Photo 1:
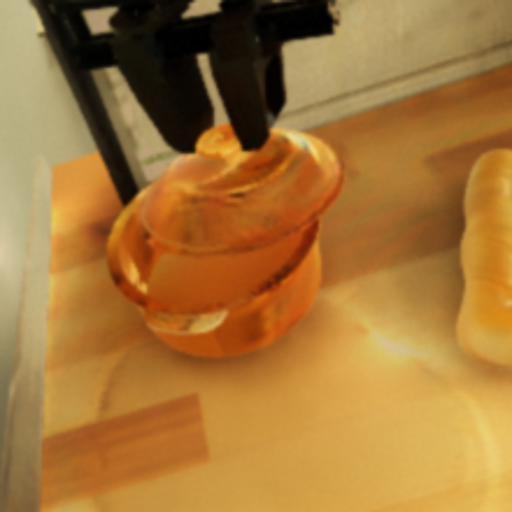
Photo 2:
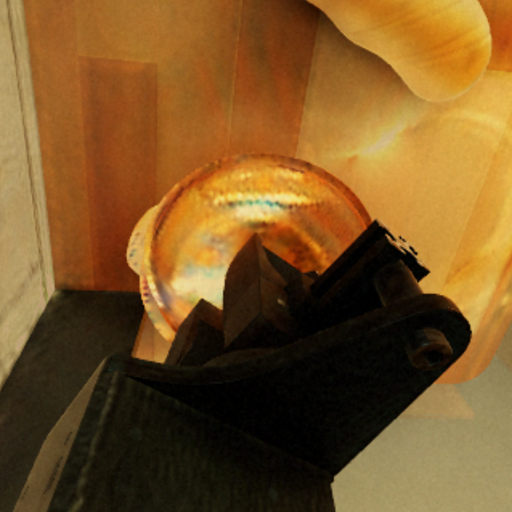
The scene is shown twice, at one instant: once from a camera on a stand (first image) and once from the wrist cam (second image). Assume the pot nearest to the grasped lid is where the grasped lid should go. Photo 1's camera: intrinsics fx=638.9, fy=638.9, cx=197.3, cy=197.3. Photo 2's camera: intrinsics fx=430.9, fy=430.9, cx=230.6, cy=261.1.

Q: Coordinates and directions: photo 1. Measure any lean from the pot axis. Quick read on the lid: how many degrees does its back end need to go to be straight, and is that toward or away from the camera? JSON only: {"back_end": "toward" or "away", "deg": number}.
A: {"back_end": "toward", "deg": 9}

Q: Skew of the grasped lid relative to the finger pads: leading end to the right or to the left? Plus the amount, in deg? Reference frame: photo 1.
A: 0°

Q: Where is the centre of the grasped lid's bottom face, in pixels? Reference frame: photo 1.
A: (238, 189)

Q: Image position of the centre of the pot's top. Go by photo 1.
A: (210, 225)

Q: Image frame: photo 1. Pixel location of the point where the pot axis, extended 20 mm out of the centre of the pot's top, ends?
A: (196, 190)

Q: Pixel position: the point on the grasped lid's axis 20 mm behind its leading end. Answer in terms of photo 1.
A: (224, 146)

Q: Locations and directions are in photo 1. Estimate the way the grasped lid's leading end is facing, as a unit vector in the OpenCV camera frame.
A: [0.30, 0.81, 0.51]

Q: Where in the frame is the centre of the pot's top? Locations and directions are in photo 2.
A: (251, 285)

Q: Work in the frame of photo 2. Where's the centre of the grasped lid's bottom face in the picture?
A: (258, 268)

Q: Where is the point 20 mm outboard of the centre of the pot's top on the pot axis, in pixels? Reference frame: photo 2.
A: (257, 314)

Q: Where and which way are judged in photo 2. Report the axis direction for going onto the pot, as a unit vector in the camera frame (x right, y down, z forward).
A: [-0.07, -0.49, 0.87]

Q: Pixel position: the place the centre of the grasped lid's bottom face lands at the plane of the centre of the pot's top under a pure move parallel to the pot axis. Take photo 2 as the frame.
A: (254, 251)

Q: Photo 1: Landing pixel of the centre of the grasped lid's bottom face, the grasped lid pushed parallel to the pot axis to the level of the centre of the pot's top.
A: (246, 213)

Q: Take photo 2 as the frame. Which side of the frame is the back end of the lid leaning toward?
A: Left

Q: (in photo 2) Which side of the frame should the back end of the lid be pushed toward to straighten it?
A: Right
